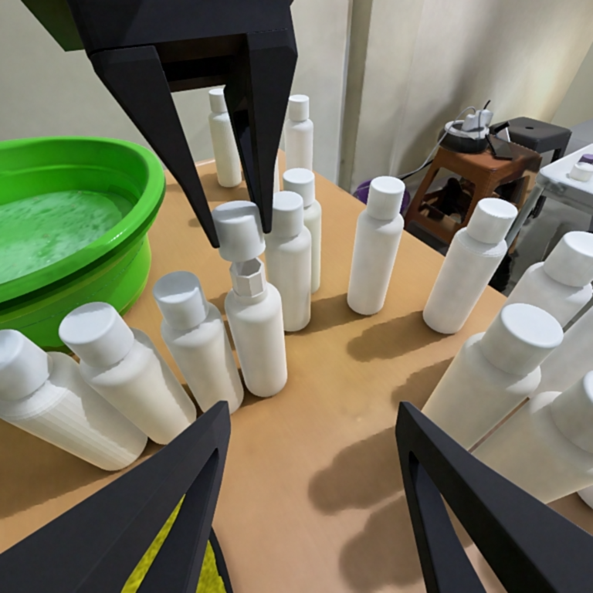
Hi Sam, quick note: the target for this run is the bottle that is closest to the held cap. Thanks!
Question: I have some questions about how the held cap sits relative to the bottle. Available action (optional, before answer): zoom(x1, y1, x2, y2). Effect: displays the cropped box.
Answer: zoom(180, 160, 310, 290)
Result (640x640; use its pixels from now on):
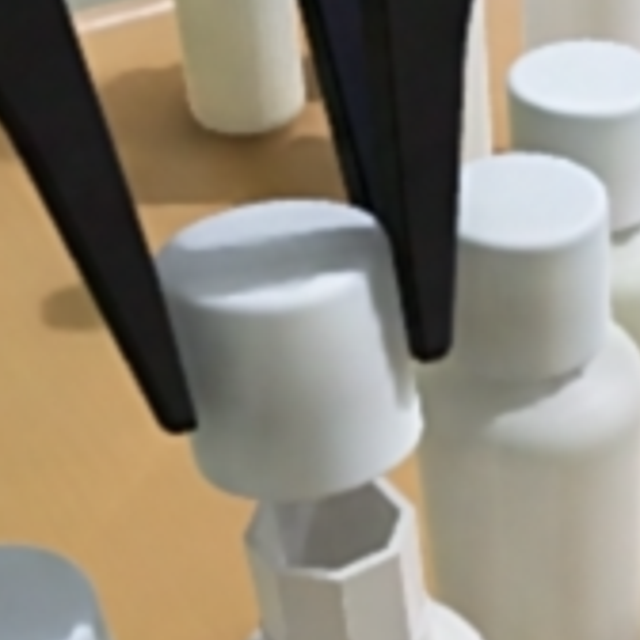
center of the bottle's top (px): (328, 523)
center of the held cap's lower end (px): (308, 440)
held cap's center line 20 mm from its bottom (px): (272, 273)
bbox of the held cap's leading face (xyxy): [195, 382, 421, 504]
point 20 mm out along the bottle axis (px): (304, 382)
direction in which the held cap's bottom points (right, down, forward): [0.08, 0.76, 0.64]
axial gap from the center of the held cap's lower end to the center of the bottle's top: 12.5 mm
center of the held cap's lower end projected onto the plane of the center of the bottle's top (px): (324, 525)
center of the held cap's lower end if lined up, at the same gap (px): (313, 438)
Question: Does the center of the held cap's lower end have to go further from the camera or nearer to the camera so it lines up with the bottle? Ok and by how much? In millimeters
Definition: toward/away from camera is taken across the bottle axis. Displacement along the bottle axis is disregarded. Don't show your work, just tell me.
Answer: further, 0.2 mm
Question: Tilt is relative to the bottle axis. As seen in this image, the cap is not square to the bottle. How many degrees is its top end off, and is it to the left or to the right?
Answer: 2 degrees, to the left
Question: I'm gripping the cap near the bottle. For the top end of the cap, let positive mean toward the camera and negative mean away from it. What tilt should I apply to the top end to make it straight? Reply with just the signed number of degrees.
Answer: 7
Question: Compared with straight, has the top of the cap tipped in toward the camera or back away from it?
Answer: It has tipped 7 degrees back away from the camera.
